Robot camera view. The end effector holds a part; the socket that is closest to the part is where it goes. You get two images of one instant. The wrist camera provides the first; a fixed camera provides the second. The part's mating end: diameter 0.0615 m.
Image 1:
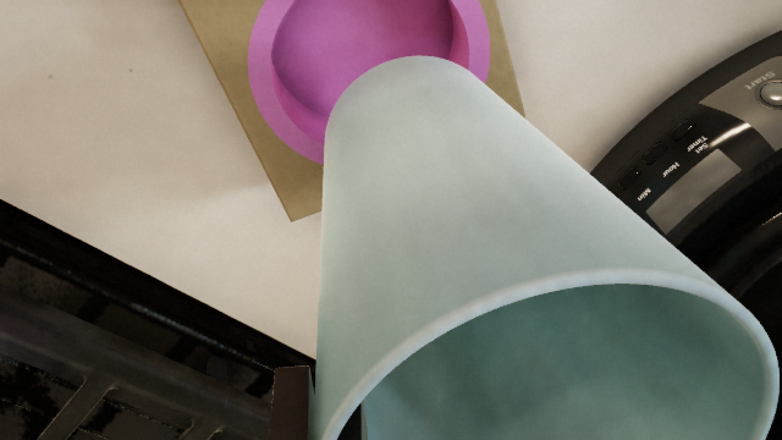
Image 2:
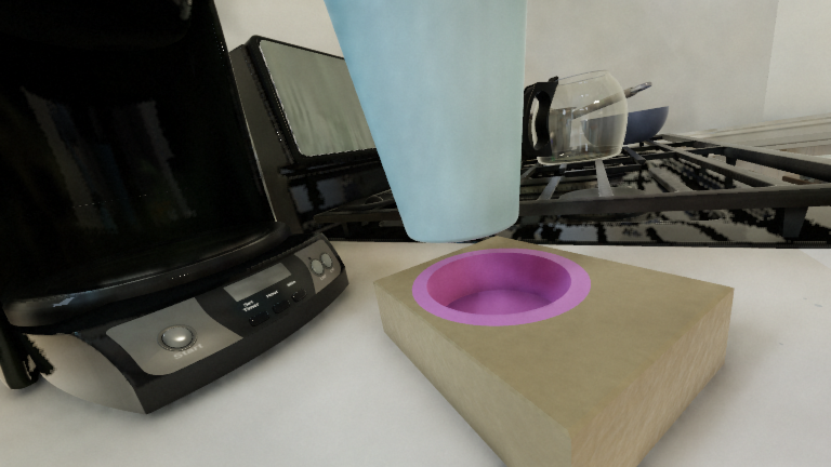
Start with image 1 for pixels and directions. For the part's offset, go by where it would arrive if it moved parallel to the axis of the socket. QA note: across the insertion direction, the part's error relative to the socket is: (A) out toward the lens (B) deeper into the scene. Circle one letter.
B

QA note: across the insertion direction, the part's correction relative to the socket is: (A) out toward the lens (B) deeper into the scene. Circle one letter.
A

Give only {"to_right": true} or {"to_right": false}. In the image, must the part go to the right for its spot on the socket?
{"to_right": false}

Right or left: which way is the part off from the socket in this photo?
It's off to the right.

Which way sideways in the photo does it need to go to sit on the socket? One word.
left
